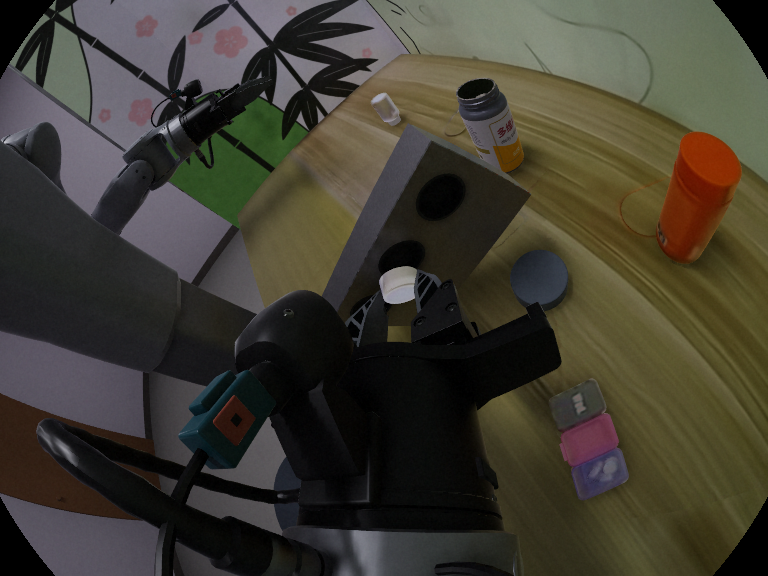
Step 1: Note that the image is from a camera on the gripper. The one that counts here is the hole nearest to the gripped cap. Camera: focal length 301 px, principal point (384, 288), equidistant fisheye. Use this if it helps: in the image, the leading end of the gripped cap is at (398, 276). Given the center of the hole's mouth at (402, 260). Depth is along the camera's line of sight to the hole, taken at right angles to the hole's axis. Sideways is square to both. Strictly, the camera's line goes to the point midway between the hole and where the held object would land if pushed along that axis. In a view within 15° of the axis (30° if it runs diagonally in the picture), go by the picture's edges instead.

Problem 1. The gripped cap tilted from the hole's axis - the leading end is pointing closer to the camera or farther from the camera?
closer

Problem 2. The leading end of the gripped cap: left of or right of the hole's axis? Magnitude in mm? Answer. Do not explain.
left, 8.0 mm

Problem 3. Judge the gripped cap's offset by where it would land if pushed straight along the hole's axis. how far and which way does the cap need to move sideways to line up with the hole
8.0 mm right

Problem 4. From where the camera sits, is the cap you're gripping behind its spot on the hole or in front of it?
Behind
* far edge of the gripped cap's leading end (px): (403, 284)
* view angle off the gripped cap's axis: 61°
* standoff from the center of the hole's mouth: 5.1 mm
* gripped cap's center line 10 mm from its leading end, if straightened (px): (403, 287)
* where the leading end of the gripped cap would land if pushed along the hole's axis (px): (395, 271)
